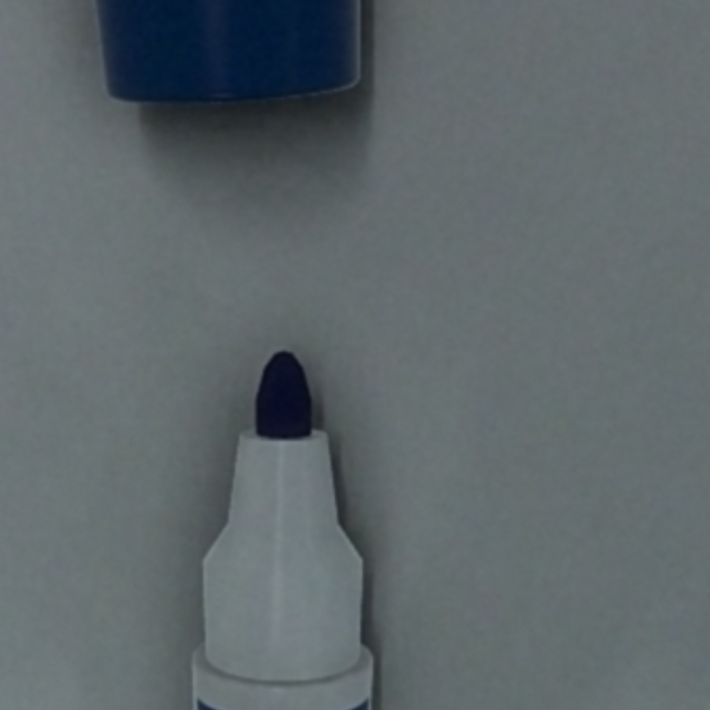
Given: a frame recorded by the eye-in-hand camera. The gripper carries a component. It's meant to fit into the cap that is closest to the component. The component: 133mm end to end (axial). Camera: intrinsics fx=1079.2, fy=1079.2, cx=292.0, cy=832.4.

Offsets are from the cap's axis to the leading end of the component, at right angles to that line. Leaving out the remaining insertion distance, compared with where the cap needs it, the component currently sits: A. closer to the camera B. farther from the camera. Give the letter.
B
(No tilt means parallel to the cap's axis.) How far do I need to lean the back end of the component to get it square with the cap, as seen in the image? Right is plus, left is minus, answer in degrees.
3°
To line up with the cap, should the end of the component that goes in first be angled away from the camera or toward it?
toward
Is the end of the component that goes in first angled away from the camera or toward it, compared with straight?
away
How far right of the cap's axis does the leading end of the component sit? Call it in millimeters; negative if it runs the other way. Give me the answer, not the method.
2.5
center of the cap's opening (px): [233, 90]
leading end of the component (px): [283, 350]
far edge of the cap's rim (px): [234, 81]
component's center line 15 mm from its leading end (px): [283, 549]
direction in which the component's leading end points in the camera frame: [0.01, -0.88, -0.48]
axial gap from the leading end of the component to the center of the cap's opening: 16.6 mm
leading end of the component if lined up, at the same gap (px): [250, 362]
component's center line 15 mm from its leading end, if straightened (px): [292, 538]
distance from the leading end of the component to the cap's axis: 3.7 mm
